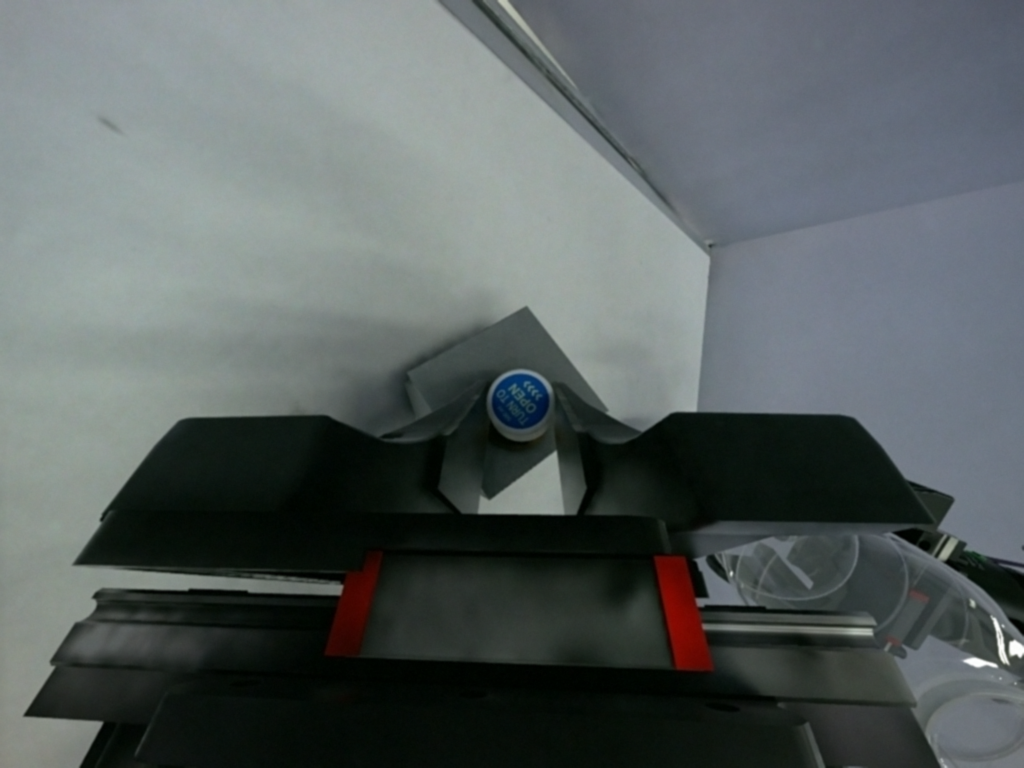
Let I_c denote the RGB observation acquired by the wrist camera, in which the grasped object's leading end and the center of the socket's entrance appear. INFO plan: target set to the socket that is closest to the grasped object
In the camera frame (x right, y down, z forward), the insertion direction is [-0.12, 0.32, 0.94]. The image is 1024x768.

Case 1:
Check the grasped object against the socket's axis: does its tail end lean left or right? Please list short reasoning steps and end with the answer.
Leading end at [521, 409]
10 mm back along its center line: [521, 404]
If it were straight, that would be at [525, 404]
The difference has a component of 4.2 px left
At about 2.22 px/mm, that's 4.2 / 2.22 = 1.9 mm
Its tail end leans asin(1.9 / 10) = 11° that way, so its leading end points right
=> Left

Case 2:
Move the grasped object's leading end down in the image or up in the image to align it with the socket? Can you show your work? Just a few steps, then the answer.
Leading end at [521, 409], socket at [514, 413]
Gap along the axis ≈ 18.6 mm
Pushed straight in, it lands at [516, 418]
Its miss has a component of 4.2 px down in the image
Scale that way ≈ 1.83 px/mm
Offset = 4.2 / 1.83 = 2.3 mm
=> Up

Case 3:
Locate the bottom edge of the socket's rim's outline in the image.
[514, 445]

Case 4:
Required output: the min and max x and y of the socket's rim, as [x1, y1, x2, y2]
[483, 384, 544, 445]

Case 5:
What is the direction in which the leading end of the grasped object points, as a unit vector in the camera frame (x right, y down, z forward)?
[0.07, 0.33, 0.94]
